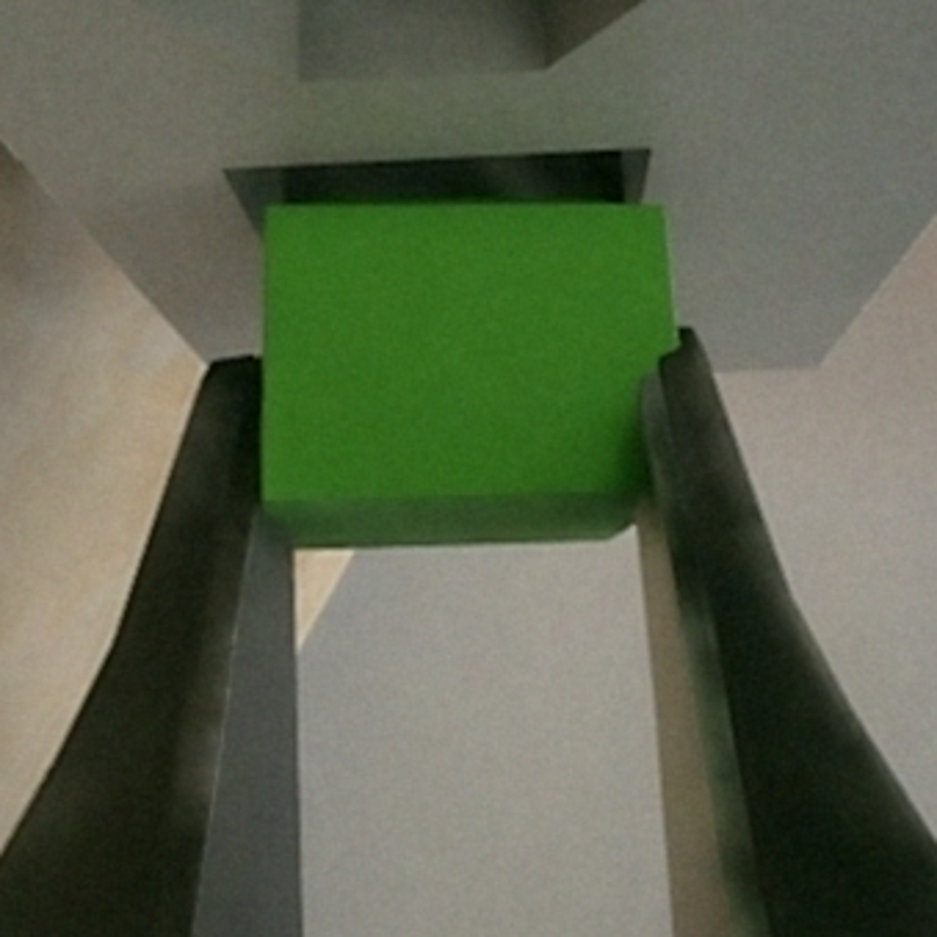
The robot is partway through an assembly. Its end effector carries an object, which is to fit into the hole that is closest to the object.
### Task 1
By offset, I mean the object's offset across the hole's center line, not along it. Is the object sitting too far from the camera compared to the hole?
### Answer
Yes
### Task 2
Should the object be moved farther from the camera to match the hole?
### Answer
No
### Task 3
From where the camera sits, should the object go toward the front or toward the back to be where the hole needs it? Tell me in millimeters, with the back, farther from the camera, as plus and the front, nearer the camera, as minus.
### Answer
-1.6 mm
